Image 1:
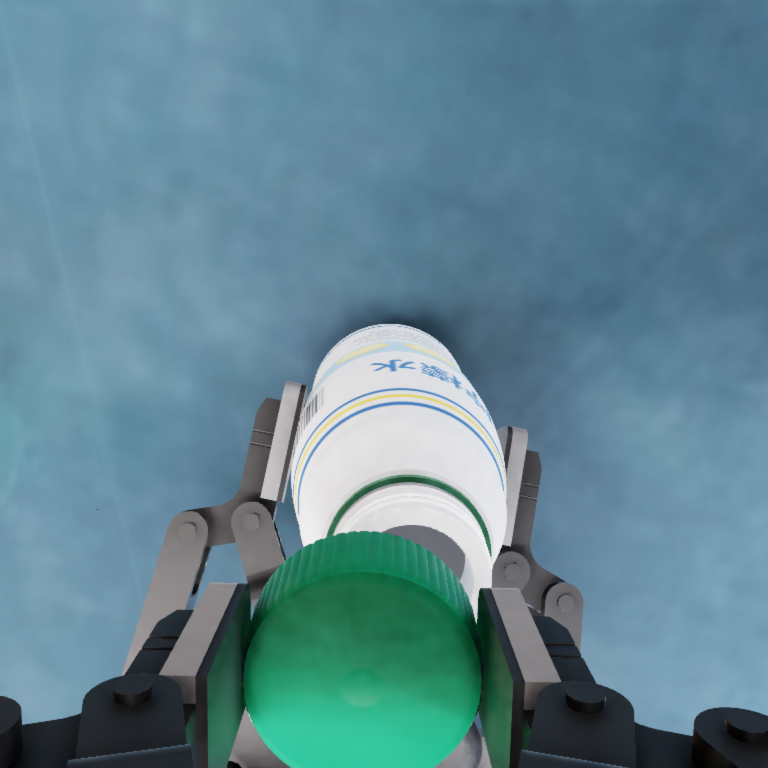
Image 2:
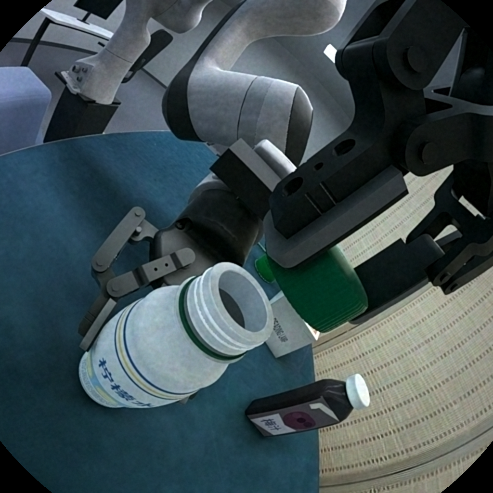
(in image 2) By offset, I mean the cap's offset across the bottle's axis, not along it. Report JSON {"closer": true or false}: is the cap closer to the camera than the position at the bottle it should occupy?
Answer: {"closer": false}
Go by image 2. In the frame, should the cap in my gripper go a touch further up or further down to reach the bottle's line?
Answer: up
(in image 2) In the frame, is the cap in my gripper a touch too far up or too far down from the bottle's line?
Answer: down
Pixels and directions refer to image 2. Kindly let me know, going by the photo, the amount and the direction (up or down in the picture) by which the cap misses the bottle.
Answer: Down, 5.5 mm
